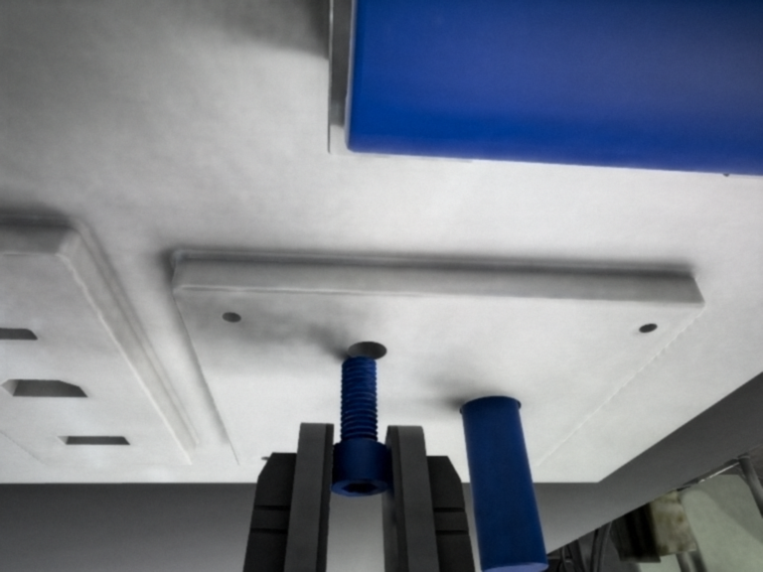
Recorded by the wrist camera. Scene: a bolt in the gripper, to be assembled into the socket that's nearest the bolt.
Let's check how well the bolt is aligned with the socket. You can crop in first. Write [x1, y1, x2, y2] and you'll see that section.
[270, 290, 470, 490]
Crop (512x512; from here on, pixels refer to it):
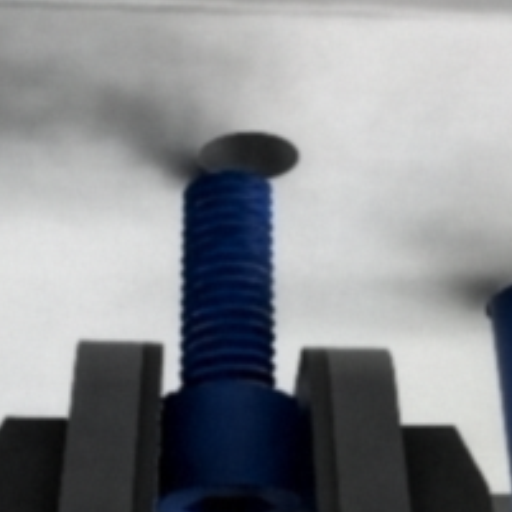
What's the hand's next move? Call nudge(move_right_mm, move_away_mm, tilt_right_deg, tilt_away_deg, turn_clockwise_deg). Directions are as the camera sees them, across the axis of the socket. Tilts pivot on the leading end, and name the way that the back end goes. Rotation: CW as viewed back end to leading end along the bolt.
nudge(1.9, -2.9, 0, 1, 0)
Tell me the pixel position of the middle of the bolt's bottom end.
[227, 190]
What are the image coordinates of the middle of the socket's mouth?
[248, 158]
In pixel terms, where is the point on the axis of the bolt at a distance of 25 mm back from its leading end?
[228, 468]
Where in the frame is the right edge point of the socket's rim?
[297, 157]
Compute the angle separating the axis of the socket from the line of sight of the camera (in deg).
61°
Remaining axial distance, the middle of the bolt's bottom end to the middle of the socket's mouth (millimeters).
2 mm
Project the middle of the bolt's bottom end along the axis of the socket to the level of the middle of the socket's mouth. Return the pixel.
[227, 174]
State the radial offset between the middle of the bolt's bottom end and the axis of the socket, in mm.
4 mm
